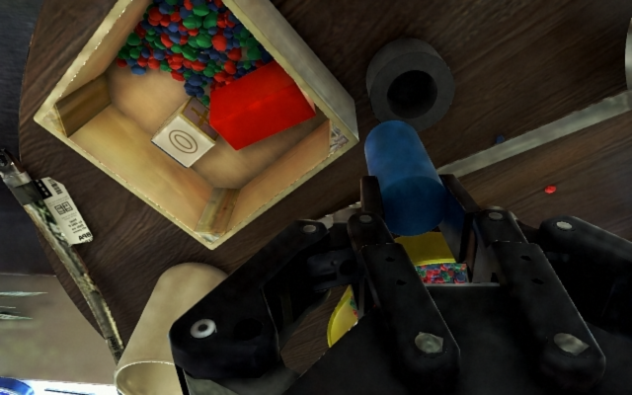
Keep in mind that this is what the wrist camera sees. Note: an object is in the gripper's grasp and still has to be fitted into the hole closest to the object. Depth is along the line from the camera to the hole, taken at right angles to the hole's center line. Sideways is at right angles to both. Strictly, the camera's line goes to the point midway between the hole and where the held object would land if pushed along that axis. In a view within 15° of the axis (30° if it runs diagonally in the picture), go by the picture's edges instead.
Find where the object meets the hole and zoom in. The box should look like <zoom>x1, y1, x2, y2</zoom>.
<zoom>310, 60, 520, 270</zoom>
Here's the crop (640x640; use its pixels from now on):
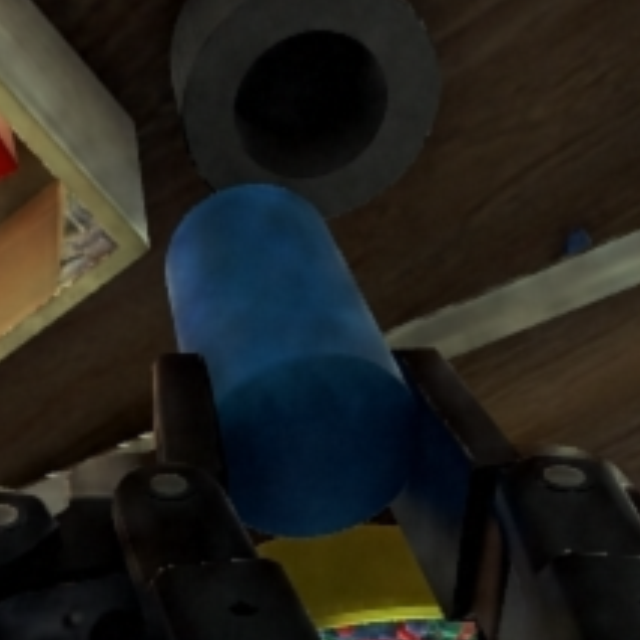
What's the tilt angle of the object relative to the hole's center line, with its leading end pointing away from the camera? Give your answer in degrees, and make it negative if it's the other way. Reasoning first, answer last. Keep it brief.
If it were straight, the object would be seen about 29° from end-on
It's seen about 26° from end-on
Its back end leans 29 - 26 = 3° nearer to the camera, so its leading end points further from the camera
Answer: 3
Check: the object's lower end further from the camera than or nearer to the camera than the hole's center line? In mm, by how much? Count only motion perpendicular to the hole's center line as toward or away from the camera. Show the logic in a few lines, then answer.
Leading end at x=247, y=262, hole at x=310, y=107
Gap along the axis ≈ 41.6 mm
Pushed straight in, it lands at x=222, y=164
Its miss has a component of 20.2 px further from the camera
Scale that way ≈ 4.63 px/mm
Offset = 20.2 / 4.63 = 4.4 mm
Answer: 4.4 mm further
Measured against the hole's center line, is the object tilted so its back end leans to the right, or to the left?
right
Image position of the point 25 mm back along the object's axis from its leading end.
x=269, y=328
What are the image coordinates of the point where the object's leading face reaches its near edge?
x=220, y=189
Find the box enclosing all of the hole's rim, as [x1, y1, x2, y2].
[233, 30, 387, 178]
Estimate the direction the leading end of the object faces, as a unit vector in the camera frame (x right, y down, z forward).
[0.03, -0.53, 0.85]
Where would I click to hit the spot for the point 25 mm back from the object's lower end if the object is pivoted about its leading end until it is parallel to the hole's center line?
x=267, y=337
